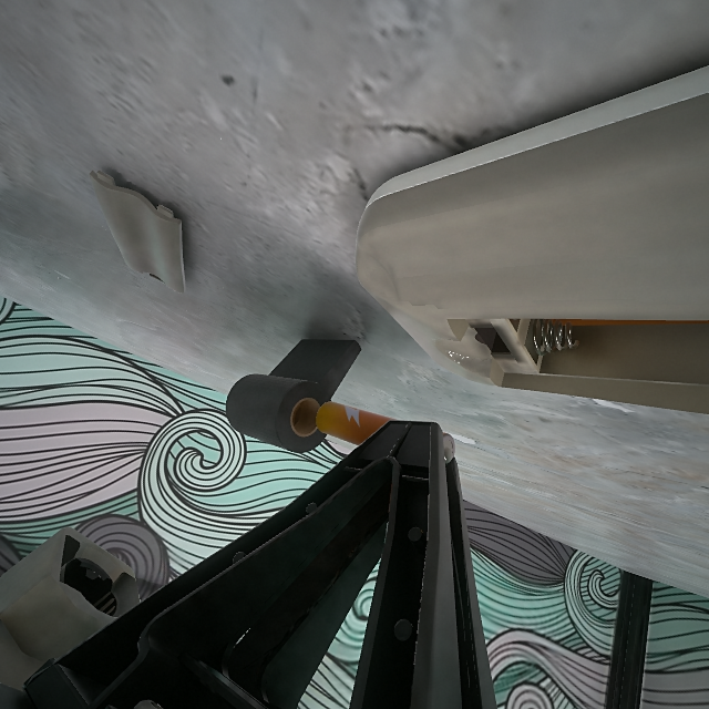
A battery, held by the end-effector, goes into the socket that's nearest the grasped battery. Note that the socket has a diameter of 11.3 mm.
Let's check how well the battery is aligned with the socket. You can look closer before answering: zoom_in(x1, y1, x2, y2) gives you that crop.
zoom_in(260, 340, 400, 480)
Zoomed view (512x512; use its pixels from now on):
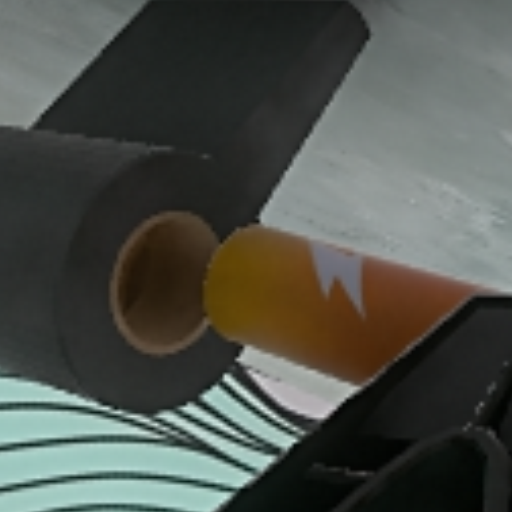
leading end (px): (243, 280)
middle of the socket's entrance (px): (169, 282)
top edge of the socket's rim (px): (185, 220)
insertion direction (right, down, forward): [-0.71, -0.04, 0.70]
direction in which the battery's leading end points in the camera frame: [-0.72, -0.10, 0.69]
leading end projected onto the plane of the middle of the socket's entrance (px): (198, 270)
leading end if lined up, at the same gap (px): (214, 293)
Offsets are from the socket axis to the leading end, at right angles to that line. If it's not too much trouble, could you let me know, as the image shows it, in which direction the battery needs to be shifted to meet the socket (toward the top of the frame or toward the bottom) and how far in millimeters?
Toward the bottom of the frame, 1.6 mm
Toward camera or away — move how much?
3.0 mm toward the camera.
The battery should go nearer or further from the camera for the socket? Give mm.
Nearer, 3.0 mm.
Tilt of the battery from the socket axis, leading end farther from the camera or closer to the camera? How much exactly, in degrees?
closer, 2°
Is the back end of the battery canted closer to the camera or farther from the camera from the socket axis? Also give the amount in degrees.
farther, 2°
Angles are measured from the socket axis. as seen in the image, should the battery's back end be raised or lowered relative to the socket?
it should be raised.
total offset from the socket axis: 3.4 mm
